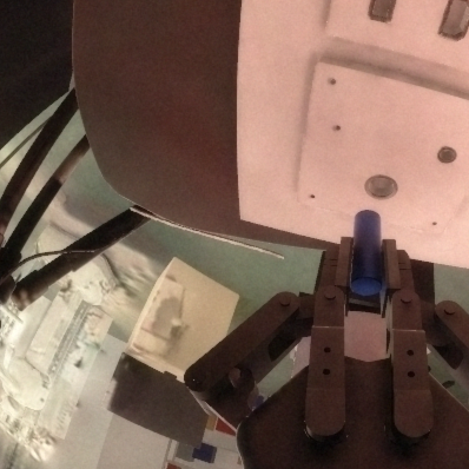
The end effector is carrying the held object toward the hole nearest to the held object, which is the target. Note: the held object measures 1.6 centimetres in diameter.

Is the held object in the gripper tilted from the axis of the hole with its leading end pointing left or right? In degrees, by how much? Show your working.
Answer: Leading end at (367, 219)
30 mm back along its center line: (366, 257)
If it were straight, that would be at (362, 260)
The difference has a component of 4.0 px right
At about 1.88 px/mm, that's 4.0 / 1.88 = 2.1 mm
Its tail end leans asin(2.1 / 30) = 4° that way, so its leading end points left
Answer: left, 4°

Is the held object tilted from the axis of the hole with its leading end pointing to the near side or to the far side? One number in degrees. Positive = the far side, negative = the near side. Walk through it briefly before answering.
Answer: If it were straight, the held object would be seen about 48° from end-on
It's seen about 43° from end-on
Its tail end leans 48 - 43 = 5° to the near side, so its leading end points to the far side
Answer: 5

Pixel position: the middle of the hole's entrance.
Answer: (381, 187)

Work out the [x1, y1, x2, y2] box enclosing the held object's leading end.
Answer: [354, 209, 381, 228]

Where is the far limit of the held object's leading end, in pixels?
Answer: (366, 228)

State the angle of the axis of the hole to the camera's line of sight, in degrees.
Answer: 43°

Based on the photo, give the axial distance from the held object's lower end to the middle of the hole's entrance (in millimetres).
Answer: 31.1 mm

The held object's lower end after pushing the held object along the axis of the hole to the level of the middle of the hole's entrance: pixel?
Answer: (372, 184)

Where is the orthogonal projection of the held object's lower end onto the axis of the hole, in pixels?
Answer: (377, 222)
